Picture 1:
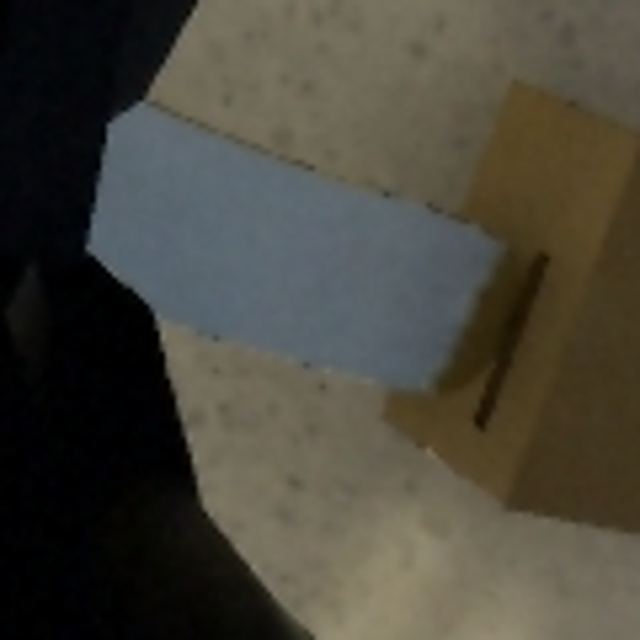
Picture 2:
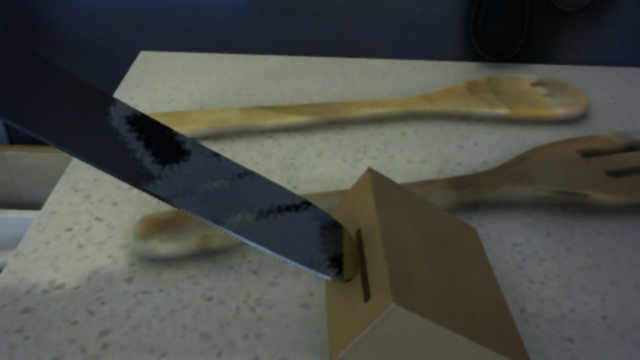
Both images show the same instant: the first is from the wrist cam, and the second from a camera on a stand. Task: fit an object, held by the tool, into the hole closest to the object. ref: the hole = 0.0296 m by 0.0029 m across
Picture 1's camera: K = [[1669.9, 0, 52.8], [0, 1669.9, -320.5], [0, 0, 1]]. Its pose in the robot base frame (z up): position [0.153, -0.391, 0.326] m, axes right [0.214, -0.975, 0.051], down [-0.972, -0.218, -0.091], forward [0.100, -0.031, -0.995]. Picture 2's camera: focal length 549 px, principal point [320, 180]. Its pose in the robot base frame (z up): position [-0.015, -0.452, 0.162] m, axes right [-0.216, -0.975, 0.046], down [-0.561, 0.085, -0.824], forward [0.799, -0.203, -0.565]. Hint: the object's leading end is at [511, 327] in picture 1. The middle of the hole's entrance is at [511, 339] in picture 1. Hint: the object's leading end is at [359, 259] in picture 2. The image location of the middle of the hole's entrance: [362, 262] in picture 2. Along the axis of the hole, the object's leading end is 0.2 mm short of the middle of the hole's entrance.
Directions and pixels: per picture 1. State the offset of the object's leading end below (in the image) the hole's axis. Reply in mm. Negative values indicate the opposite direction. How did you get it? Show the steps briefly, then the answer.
Leading end at [511, 327], hole at [511, 339]
Gap along the axis ≈ 0.2 mm
Pushed straight in, it lands at [512, 328]
Its miss has a component of 11.3 px toward the top of the picture
Scale that way ≈ 6.6 px/mm
Offset = 11.3 / 6.6 = 1.7 mm
Answer: -1.7
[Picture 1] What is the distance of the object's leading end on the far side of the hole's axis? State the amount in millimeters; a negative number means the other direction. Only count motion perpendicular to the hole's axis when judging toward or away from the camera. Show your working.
Picture 1: leading end at [511, 327], hole at [511, 339]
Picture 2: leading end at [359, 259], hole at [362, 262]
Let g be the gap along the axis, d the offset away from picture 1's camera, and s the offset downward in picture 1
s ≈ -1.7 mm
In picture 1 it looks 0.3 mm out along the axis: 0.6 g + 0.8 d = 0.3
In picture 2 it looks 1.0 mm out along the axis: 0.89 g + 0.18 d - 0.43 s = 1.0
Solving: g = 0.3 mm, d = 0.2 mm
Answer: 0.2
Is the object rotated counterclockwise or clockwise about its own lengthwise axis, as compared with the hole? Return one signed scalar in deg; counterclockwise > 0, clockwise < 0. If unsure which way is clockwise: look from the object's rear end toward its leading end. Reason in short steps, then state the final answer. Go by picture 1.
Across its leading end, its midline runs from [495, 364] to [527, 291]
Matched to the hole, that would run from [497, 365] to [525, 290]
So it's rolled about 3° clockwise
Answer: -3
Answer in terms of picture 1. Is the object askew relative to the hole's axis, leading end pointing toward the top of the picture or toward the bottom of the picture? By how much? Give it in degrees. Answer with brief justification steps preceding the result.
Leading end at [511, 327]
50 mm back along its center line: [296, 265]
If it were straight, that would be at [298, 265]
The difference has a component of 0.9 px toward the bottom of the picture
At about 7.29 px/mm, that's 0.9 / 7.29 = 0.1 mm
Its rear end leans asin(0.1 / 50) = 0° that way
Answer: 0 degrees
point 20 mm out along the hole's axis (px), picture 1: [431, 316]
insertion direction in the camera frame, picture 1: [0.76, 0.39, 0.53]
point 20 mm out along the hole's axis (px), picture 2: [302, 233]
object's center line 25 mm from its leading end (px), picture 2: [284, 223]
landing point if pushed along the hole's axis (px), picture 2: [360, 259]
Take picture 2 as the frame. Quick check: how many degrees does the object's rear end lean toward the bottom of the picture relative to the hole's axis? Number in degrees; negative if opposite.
0
